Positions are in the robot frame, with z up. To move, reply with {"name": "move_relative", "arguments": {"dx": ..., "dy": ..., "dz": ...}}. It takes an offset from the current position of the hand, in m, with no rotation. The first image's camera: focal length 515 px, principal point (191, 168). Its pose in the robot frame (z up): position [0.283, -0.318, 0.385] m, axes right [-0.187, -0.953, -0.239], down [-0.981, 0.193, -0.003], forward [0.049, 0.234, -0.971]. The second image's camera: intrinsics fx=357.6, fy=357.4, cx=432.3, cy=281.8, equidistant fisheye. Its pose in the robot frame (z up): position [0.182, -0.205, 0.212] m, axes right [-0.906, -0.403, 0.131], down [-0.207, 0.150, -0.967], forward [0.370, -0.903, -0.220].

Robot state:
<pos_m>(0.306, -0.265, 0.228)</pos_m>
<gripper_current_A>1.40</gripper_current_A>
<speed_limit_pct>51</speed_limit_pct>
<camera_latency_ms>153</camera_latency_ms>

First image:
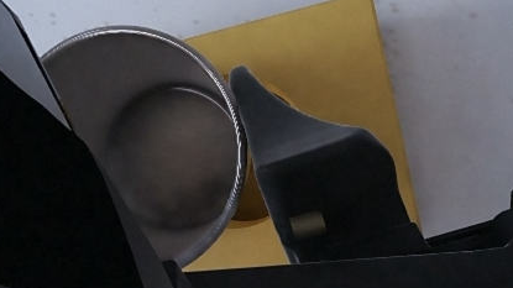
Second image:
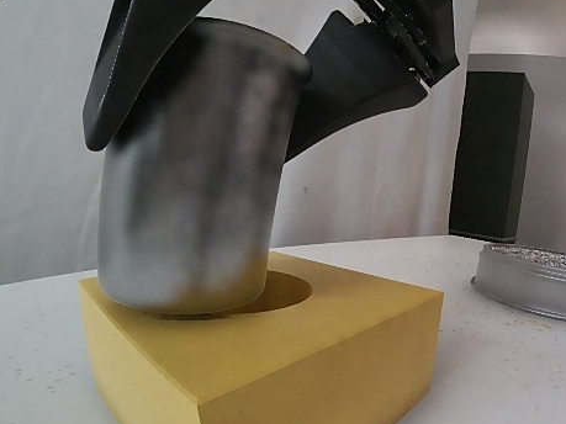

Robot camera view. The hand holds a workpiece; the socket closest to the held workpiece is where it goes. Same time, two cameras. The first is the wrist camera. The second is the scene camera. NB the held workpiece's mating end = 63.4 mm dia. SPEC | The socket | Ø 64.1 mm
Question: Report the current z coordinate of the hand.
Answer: 0.228
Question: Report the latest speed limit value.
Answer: 51%
